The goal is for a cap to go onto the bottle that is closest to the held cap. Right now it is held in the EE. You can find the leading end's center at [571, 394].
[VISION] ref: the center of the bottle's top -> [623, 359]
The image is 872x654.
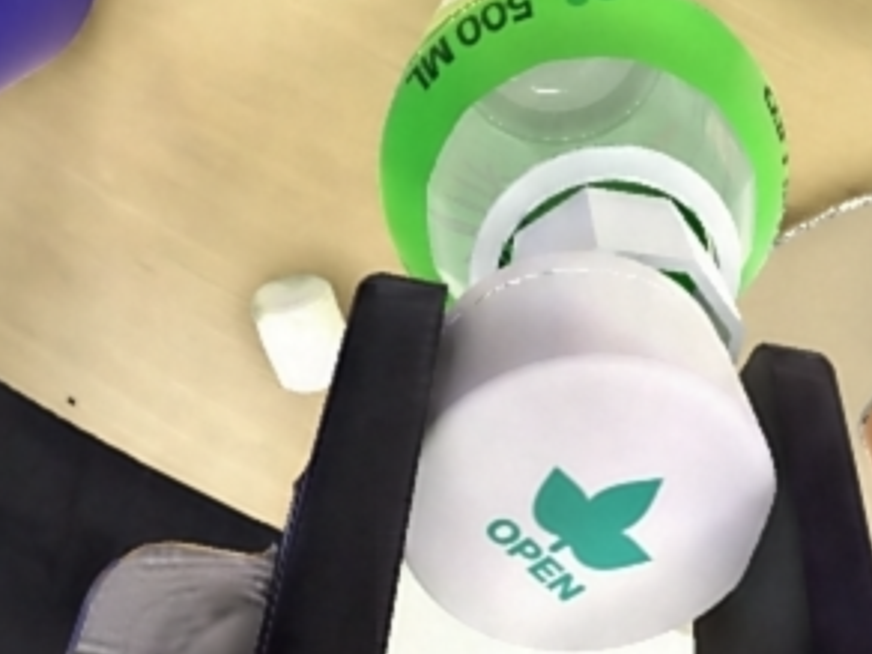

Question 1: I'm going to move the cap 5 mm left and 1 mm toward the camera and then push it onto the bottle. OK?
Not yet. That move goes the wrong way. Swing the cap's tail end 3 degrees away from the camera, pivoting on its leading end. Move the cap 5 mm right and 1 mm toward the camera. Then guide it straight on.
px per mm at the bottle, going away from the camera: 8.6
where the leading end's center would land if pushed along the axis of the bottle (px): [570, 378]
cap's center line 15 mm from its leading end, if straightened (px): [579, 492]
